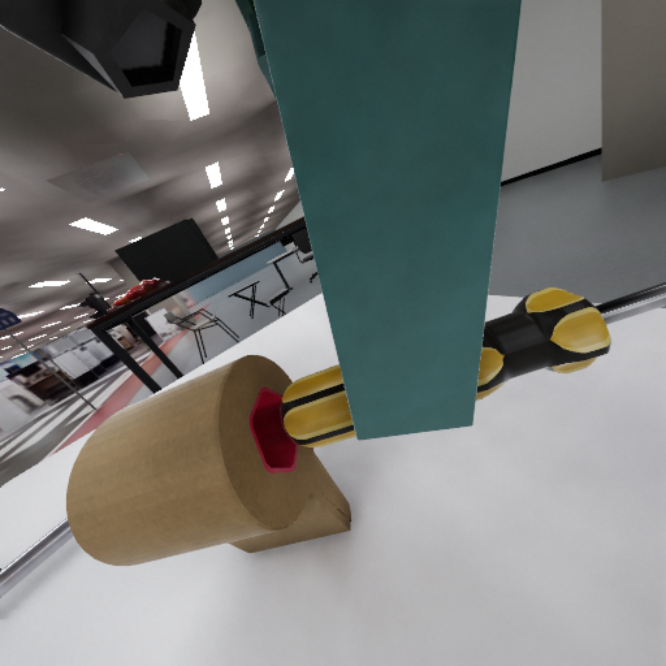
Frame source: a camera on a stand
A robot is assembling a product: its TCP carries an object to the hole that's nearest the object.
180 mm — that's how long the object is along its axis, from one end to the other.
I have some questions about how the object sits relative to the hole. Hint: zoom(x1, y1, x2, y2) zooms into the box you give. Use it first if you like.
zoom(210, 220, 570, 580)
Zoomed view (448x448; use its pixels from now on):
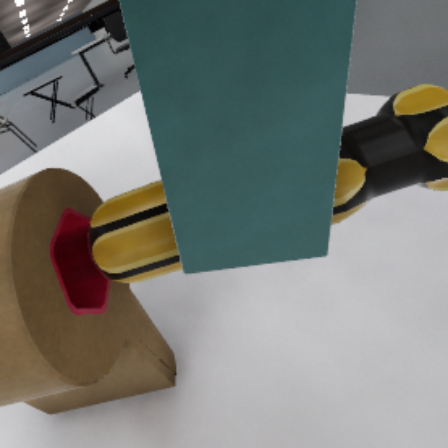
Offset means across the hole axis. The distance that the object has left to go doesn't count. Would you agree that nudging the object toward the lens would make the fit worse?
Yes
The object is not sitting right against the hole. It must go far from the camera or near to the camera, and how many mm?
Far from the camera, by 1.3 mm.
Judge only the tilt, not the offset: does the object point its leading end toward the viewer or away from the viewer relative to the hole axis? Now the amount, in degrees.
1 degree toward
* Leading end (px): (96, 248)
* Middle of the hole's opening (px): (85, 259)
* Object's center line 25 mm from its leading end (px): (191, 216)
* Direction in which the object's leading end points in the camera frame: [-0.91, 0.36, 0.20]
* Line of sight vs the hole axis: 59 degrees
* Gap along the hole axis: 4.5 mm
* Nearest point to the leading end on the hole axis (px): (100, 254)
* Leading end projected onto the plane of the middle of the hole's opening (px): (80, 253)
